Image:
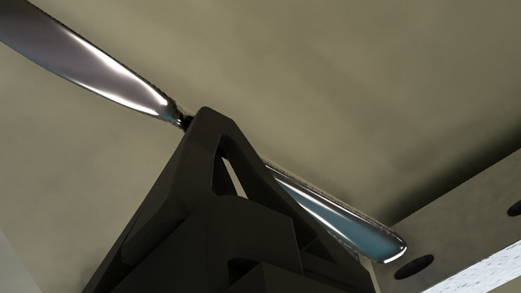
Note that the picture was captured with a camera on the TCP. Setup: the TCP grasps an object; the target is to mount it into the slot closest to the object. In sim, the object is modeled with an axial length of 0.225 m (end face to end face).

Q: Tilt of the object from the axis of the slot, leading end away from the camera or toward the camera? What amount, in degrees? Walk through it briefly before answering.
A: Leading end at (397, 256)
50 mm back along its center line: (310, 200)
If it were straight, that would be at (325, 210)
The difference has a component of 21.2 px away from the camera
At about 1.84 px/mm, that's 21.2 / 1.84 = 11.5 mm
Its rear end leans asin(11.5 / 50) = 13° that way, so its leading end points toward the camera
Answer: 13° toward

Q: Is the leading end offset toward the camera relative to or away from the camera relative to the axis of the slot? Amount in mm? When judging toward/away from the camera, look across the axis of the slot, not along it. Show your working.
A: Leading end at (397, 256), slot at (413, 267)
Gap along the axis ≈ 5.3 mm
Pushed straight in, it lands at (404, 260)
Its miss has a component of 11.6 px away from the camera
Scale that way ≈ 2.09 px/mm
Offset = 11.6 / 2.09 = 5.6 mm
Answer: 5.6 mm away

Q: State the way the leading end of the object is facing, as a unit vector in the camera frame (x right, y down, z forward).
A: [0.79, 0.54, 0.30]

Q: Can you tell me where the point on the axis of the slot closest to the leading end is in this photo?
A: (407, 263)
